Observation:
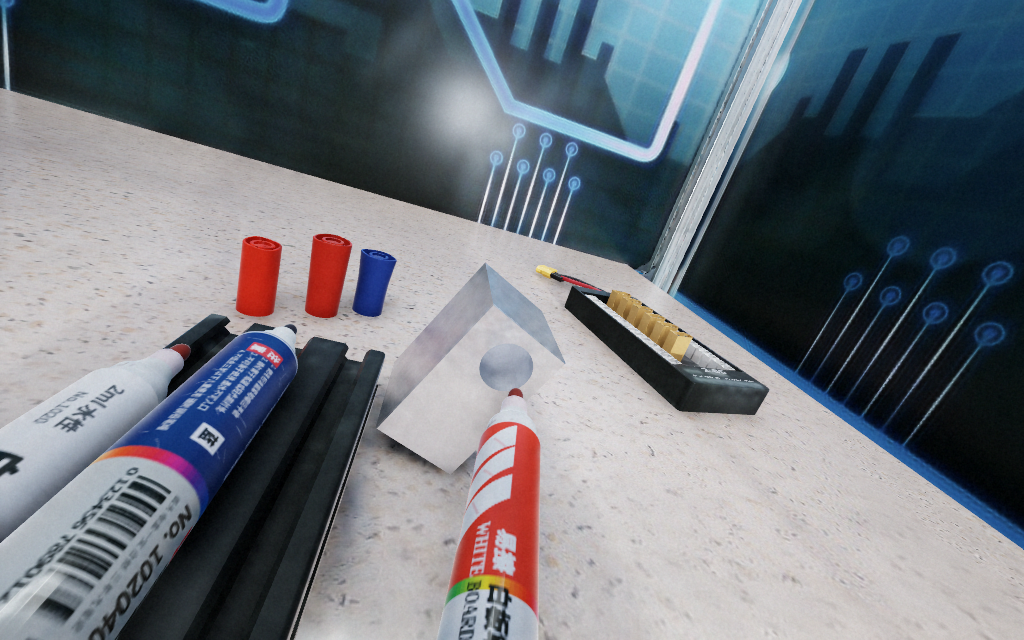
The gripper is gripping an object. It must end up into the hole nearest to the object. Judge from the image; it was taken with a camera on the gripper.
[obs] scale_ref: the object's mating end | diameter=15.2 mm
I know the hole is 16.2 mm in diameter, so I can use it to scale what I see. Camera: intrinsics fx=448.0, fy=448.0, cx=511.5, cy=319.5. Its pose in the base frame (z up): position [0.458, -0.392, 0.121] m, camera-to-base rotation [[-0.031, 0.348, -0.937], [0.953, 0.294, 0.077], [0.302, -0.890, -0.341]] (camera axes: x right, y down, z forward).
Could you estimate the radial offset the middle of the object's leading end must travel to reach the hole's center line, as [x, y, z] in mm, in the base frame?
[0.7, -4.8, 6.0]
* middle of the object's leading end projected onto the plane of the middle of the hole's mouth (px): x=515, y=388
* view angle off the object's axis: 32°

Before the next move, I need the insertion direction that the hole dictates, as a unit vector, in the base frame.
[-0.99, -0.14, 0.00]
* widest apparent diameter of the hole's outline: 54 px
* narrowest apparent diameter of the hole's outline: 47 px
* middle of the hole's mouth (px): x=506, y=367

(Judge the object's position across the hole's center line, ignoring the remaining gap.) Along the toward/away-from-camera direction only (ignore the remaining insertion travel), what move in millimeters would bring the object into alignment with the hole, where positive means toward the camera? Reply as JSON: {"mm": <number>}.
{"mm": 8}
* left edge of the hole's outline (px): x=479, y=373
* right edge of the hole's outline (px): x=532, y=362

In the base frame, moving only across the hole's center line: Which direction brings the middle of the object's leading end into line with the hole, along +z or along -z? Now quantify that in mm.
+z, 6 mm
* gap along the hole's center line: 1 mm

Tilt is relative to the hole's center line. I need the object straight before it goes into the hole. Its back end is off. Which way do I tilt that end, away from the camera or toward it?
Away from the camera.

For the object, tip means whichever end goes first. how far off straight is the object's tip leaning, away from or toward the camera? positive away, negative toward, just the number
+2°
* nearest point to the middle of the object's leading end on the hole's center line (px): x=506, y=370
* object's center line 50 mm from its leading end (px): x=501, y=523
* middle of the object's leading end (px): x=516, y=390

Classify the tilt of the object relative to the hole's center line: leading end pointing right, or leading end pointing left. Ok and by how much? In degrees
right, 10°

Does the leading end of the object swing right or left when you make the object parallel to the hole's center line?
left
